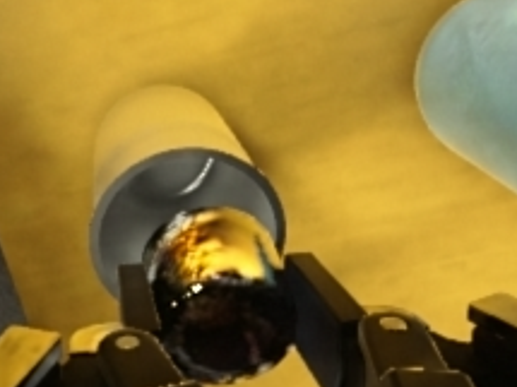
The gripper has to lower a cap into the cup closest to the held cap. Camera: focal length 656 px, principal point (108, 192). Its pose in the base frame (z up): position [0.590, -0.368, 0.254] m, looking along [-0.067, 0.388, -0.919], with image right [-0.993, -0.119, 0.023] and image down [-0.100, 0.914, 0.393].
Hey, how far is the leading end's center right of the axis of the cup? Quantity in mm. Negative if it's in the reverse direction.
3.8

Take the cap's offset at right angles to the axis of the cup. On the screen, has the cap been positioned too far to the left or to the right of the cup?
It has been positioned too far to the right.

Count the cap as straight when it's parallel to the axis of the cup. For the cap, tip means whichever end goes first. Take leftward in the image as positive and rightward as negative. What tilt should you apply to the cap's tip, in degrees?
3°

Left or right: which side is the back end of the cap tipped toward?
Left

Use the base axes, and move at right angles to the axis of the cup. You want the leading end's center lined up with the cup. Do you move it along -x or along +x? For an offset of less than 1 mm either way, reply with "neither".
+x

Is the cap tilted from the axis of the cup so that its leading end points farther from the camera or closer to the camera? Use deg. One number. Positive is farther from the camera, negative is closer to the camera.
-8

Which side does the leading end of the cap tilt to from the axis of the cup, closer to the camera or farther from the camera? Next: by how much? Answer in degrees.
Closer, 8°

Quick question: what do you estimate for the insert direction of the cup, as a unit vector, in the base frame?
[0.00, 0.00, -1.00]

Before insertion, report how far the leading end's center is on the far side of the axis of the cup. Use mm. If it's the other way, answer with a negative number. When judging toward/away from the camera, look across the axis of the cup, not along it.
4.1

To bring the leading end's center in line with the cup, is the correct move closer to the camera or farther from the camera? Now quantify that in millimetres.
Closer, 4.1 mm

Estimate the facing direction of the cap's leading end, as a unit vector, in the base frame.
[0.00, -0.15, -0.99]

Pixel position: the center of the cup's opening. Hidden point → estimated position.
(186, 239)

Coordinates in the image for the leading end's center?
(207, 259)

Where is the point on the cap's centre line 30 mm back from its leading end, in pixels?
(224, 335)

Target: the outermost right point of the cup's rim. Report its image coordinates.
(273, 213)

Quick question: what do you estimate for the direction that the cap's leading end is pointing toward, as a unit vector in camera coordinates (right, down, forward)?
[-0.01, -0.53, 0.85]

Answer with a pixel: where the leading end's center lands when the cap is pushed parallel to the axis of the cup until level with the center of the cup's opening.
(203, 247)
